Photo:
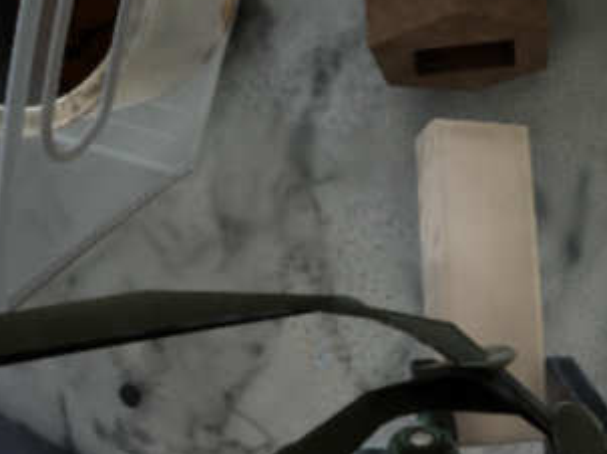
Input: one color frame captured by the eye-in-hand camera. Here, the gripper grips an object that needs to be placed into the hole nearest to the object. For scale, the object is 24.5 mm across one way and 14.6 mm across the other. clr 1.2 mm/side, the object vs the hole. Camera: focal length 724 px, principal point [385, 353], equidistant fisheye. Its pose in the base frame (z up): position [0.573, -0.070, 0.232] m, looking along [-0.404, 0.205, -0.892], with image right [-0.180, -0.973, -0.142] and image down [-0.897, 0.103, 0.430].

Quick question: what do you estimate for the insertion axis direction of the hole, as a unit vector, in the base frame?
[0.90, -0.03, -0.44]

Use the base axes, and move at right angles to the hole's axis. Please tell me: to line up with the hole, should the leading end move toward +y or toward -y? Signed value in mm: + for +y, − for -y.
0

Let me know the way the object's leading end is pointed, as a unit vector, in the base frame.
[0.89, -0.05, -0.46]

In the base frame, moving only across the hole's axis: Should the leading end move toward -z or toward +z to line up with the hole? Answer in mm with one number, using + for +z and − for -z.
-3

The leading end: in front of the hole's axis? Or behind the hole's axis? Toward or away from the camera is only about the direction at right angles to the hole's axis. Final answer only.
In front

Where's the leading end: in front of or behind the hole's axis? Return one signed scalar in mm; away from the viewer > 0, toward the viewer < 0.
-3

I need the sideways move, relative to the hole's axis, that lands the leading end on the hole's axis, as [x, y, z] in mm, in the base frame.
[-1.3, 0.1, -2.7]

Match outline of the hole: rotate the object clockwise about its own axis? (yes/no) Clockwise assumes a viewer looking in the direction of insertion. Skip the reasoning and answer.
No

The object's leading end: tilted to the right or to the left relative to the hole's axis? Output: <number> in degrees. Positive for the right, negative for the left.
1

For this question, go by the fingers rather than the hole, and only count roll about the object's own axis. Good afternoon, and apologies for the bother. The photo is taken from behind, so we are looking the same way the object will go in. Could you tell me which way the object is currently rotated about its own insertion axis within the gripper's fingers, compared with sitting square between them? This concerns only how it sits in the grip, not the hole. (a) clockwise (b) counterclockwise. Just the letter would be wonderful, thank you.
a

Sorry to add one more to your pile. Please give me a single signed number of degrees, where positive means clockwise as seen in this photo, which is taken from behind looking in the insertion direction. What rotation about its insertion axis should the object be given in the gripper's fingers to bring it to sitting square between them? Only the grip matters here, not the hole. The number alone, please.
-13
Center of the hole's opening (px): [463, 58]
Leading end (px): [470, 131]
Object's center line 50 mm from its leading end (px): [483, 334]
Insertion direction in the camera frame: [-0.07, -1.00, 0.02]
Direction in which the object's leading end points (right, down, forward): [-0.04, -1.00, 0.04]

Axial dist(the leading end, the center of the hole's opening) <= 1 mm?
No
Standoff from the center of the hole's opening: 21 mm
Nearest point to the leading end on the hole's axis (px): [471, 135]
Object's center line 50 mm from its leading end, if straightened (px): [488, 334]
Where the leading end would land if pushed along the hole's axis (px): [462, 53]
